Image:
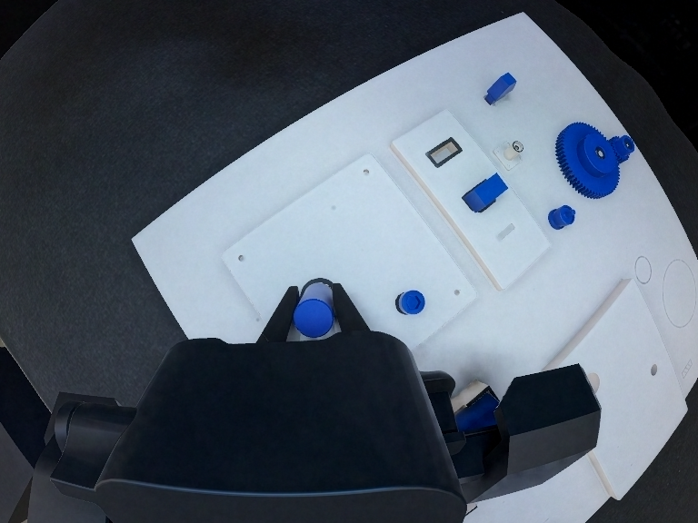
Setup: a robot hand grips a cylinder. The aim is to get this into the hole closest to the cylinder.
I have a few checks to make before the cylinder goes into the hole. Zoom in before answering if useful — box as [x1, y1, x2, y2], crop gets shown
[260, 240, 360, 340]
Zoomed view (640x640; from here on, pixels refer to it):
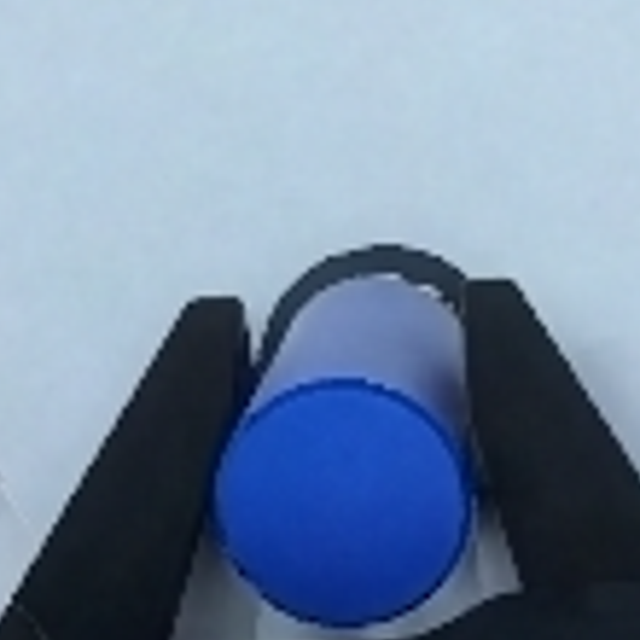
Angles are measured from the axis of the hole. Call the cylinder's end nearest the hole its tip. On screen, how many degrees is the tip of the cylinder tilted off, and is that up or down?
12°, up
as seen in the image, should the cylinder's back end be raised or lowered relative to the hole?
it should be raised.
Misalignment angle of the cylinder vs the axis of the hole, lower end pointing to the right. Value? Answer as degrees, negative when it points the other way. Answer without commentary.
1
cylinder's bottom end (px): (376, 370)
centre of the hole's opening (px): (380, 371)
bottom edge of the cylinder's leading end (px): (377, 465)
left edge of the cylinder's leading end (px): (280, 369)
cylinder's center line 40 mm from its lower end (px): (349, 471)
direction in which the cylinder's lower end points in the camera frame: [-0.04, -0.07, 1.00]
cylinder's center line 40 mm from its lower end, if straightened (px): (361, 346)
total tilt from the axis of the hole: 12°
